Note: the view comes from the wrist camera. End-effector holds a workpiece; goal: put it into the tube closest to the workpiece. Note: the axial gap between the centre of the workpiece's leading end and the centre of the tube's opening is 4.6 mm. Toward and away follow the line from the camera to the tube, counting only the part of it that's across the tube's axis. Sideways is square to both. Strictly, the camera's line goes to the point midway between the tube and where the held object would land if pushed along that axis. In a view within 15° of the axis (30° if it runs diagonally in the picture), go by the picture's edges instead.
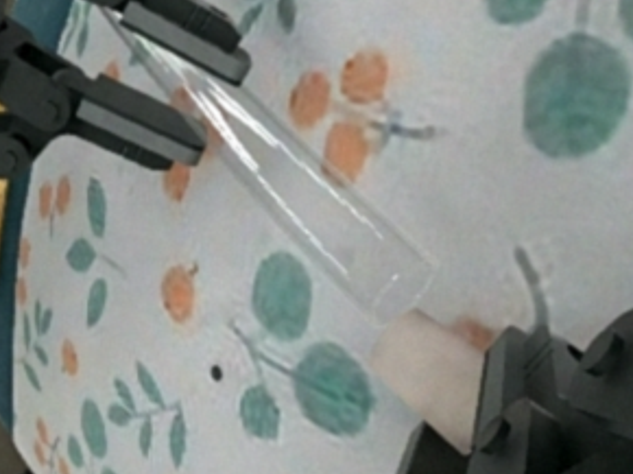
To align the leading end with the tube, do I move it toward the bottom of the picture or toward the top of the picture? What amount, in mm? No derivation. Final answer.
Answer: Up, 8.4 mm
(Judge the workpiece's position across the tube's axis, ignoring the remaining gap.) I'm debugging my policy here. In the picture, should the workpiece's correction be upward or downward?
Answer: Upward
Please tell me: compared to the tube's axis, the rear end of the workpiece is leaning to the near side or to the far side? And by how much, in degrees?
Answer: 0°
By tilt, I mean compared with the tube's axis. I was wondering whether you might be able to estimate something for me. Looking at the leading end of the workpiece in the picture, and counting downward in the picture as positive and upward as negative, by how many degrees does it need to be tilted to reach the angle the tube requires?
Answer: -5°
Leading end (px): x=393, y=337
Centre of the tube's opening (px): x=405, y=294
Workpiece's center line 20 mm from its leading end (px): x=468, y=397
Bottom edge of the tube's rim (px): x=376, y=323
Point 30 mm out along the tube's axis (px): x=511, y=391
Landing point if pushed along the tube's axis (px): x=378, y=322
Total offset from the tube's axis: 8.4 mm
